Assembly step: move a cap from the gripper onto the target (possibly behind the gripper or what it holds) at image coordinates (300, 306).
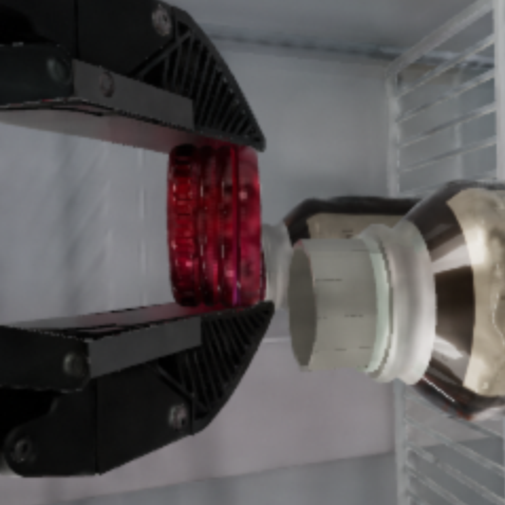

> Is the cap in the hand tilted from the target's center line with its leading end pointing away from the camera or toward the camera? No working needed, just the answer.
toward
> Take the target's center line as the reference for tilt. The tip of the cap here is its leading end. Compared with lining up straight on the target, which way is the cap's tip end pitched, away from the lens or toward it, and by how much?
Toward the lens, 6°
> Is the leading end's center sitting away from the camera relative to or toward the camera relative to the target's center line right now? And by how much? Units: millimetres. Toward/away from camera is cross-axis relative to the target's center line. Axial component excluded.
Unclear from this view: somewhere between 5.0 mm toward and 5.0 mm away. I'd look again from closer, or from another side.
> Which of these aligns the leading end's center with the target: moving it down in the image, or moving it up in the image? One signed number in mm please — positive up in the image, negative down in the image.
-19.7
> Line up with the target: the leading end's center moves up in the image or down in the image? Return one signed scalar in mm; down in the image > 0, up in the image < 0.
+19.7
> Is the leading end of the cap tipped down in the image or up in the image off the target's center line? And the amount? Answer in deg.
down, 1 degree
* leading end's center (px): (258, 226)
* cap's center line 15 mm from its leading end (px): (191, 226)
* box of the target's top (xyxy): [286, 239, 316, 372]
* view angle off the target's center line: 78 degrees
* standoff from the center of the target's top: 9.5 mm
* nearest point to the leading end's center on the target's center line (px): (261, 308)
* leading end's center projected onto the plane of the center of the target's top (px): (298, 226)
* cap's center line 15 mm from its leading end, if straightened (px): (191, 227)
